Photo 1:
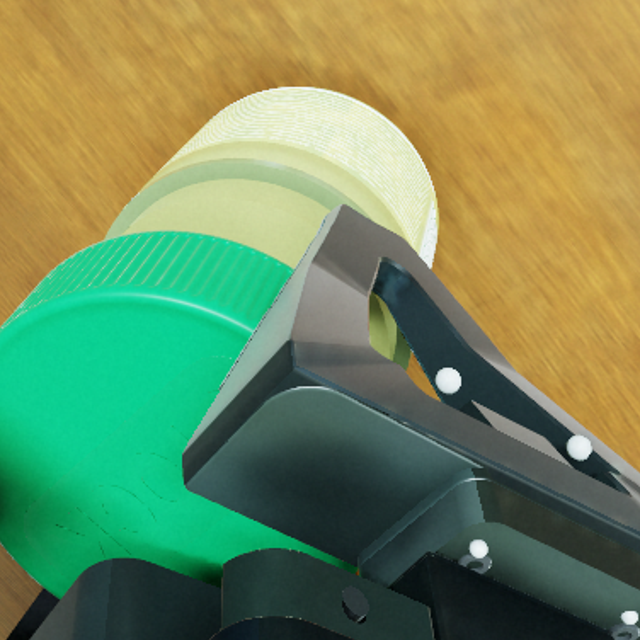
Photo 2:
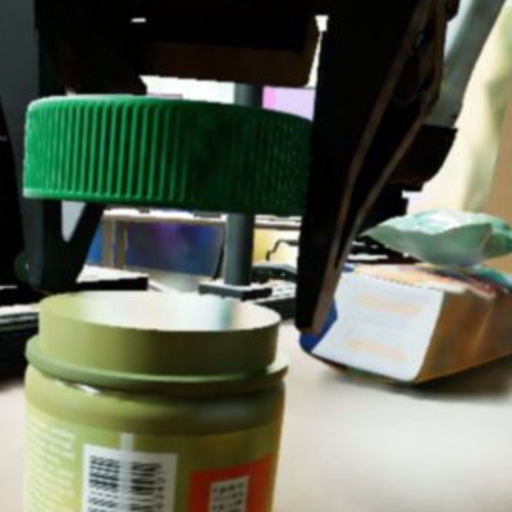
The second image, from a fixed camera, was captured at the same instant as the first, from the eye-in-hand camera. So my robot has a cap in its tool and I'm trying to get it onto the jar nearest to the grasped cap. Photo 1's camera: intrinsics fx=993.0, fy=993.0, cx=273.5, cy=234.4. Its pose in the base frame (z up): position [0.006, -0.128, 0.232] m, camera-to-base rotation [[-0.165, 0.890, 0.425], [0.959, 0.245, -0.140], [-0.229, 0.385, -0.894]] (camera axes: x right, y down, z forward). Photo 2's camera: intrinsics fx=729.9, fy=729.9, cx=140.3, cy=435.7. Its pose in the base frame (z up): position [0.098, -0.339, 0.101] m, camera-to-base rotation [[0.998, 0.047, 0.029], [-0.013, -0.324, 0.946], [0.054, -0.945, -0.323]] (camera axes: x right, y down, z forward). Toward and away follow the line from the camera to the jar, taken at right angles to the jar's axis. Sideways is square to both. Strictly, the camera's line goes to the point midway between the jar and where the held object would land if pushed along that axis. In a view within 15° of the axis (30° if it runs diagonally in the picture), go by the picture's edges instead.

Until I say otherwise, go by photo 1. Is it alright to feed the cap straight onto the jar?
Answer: Yes. It's lined up and straight, so slide it straight on.
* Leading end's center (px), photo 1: (194, 412)
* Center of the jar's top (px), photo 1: (234, 343)
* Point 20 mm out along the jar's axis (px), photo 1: (203, 399)
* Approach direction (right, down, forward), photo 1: [0.23, -0.38, 0.89]
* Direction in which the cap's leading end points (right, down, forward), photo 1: [0.22, -0.40, 0.89]
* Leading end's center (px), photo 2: (166, 206)
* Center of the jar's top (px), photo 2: (159, 307)
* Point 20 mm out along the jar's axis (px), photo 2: (165, 224)
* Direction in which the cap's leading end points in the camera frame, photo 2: [-0.07, 0.95, 0.31]
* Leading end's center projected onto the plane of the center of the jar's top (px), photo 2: (159, 308)
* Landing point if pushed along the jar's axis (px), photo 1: (232, 343)
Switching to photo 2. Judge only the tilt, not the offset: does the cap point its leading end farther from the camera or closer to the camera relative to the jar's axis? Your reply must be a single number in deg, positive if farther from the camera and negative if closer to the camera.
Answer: -1
